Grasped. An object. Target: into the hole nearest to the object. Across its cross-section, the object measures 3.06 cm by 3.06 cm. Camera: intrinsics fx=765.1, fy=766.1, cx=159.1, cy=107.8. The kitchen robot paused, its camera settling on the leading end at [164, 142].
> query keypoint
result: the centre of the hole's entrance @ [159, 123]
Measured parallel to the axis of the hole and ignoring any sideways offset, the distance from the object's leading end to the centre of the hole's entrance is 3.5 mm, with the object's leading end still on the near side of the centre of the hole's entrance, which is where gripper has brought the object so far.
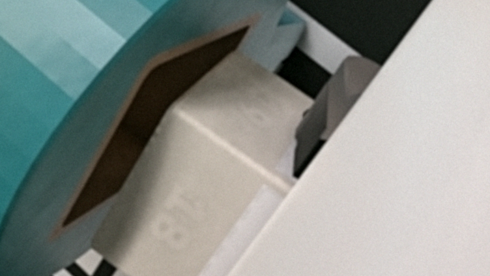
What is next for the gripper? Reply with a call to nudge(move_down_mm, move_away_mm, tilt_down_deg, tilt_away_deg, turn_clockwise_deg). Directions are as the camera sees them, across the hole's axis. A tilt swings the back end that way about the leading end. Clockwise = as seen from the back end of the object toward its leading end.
nudge(-2.0, 2.8, 5, -6, -1)

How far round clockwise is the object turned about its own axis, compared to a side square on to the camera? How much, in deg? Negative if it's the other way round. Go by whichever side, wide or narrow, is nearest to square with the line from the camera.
-32.0

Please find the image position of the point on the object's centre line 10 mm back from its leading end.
[214, 178]

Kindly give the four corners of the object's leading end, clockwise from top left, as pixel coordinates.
[170, 104], [236, 46], [160, 170], [85, 247]

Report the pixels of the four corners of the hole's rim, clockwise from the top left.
[150, 68], [253, 22], [166, 161], [57, 231]

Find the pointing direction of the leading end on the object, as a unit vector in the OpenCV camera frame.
[-0.81, -0.57, 0.15]

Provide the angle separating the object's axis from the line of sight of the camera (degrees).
83.3

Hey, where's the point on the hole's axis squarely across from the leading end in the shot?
[174, 136]

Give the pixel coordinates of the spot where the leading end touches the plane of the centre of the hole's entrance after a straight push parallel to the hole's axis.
[148, 129]

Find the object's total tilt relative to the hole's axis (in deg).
8.0
